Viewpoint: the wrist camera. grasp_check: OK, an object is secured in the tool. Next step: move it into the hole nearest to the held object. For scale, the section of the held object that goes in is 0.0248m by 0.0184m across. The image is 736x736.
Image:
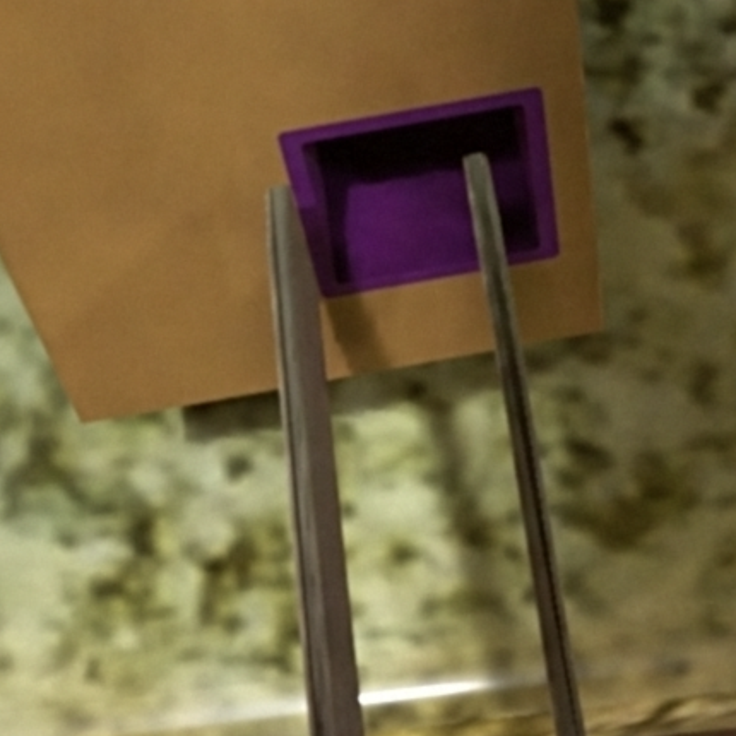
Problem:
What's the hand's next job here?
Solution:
Swing the object's tail end 5° away from the camera, pivoting on its leading end. Shift the object 5.0 mm right and 4.6 mm away from the camera. Then push it straight in.
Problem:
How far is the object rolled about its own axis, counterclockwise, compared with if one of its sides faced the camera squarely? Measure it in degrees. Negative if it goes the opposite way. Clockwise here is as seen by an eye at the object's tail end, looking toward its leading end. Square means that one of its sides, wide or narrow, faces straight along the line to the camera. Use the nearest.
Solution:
4
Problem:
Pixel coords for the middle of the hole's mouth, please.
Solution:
(426, 198)
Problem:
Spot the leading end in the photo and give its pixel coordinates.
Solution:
(388, 230)
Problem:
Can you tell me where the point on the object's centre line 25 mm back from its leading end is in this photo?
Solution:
(407, 375)
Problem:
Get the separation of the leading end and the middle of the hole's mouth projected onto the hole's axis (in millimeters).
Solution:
10.2
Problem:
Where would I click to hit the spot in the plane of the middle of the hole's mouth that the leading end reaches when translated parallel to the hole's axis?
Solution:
(379, 170)
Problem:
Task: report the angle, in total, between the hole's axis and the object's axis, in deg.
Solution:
5
